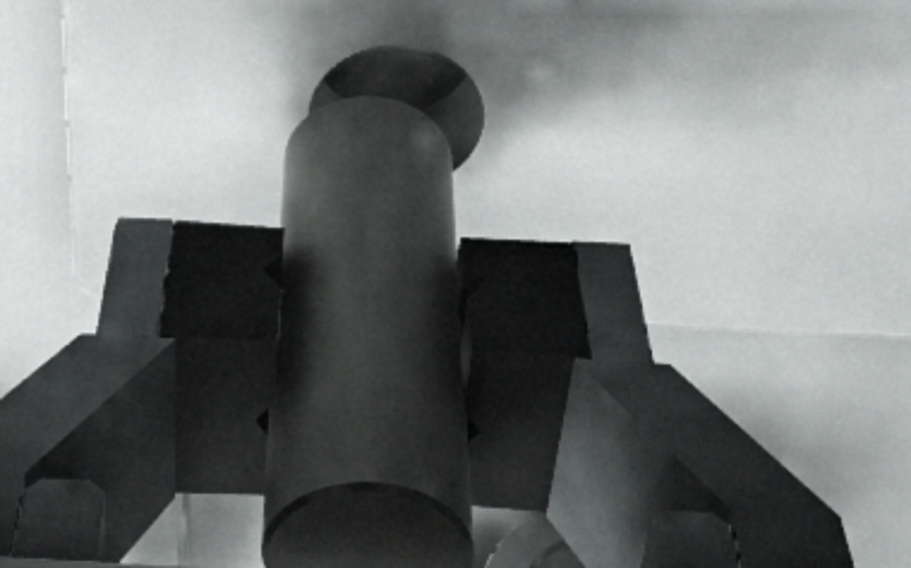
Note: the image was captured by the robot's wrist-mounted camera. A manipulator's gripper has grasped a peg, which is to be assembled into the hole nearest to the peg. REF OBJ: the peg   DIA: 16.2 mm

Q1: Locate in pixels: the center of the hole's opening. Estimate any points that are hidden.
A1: [396, 119]
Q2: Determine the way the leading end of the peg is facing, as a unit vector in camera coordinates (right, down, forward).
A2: [0.04, -0.62, 0.78]
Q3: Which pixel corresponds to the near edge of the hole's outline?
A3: [395, 45]
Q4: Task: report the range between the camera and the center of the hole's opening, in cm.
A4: 17.9 cm
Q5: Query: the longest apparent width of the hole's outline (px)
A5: 174 px
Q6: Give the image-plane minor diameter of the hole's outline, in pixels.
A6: 143 px
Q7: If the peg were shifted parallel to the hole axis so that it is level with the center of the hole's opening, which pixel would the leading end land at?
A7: [367, 147]
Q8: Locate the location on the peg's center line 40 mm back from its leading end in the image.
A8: [367, 471]
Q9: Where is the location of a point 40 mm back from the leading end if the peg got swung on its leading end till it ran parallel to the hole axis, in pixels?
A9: [369, 455]
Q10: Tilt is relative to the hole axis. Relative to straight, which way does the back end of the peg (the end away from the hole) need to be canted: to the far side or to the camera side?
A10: Camera side
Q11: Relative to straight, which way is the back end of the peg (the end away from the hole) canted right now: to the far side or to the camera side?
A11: Far side
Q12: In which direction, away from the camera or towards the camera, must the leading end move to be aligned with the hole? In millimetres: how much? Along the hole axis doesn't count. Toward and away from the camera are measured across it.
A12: Towards, 3 mm
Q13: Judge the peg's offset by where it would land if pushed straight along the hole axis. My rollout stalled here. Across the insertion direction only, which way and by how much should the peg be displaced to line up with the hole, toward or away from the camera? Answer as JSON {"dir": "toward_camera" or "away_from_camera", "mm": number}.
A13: {"dir": "toward_camera", "mm": 3}
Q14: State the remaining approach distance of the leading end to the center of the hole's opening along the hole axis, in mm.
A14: 2 mm
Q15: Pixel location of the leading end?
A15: [367, 160]
